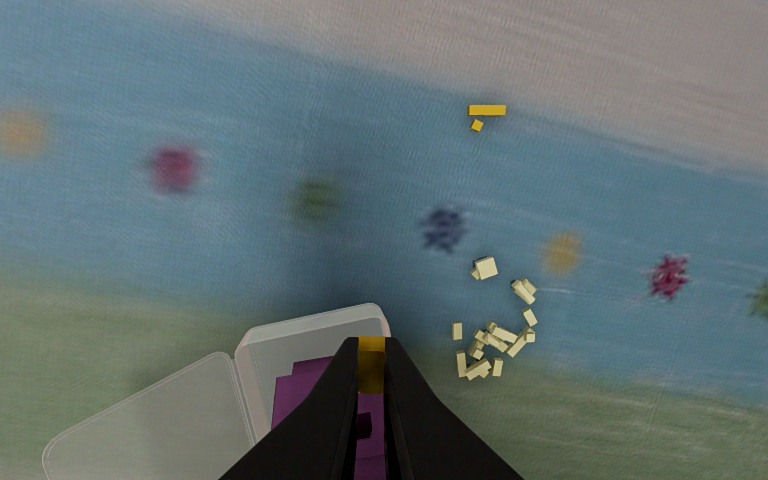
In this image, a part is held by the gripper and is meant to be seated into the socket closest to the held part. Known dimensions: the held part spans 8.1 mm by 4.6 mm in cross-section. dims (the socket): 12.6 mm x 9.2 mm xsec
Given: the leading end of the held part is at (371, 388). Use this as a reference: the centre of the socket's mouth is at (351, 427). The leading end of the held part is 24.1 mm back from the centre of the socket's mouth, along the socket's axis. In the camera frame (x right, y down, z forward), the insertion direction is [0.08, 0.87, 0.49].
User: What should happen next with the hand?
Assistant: Tilt the part's back end 6° left, pivoting on its leading end. Roll it 8° counterclockwise, as seen from its back end. Move the part 0.72 cm left and 0.83 cm away from the camera. Then push it straight in.
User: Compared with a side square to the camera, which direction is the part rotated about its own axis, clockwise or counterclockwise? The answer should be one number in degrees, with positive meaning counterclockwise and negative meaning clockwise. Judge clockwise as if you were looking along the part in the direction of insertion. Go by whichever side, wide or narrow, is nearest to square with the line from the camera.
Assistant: -1
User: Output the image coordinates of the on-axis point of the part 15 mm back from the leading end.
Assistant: (371, 346)
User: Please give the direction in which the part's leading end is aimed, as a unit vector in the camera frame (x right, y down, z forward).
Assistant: [-0.03, 0.88, 0.48]
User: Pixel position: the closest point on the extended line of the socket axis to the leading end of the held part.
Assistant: (341, 371)
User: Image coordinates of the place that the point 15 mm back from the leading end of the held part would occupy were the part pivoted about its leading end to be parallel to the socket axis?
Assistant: (365, 346)
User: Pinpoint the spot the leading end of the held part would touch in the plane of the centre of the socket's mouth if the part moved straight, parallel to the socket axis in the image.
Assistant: (378, 446)
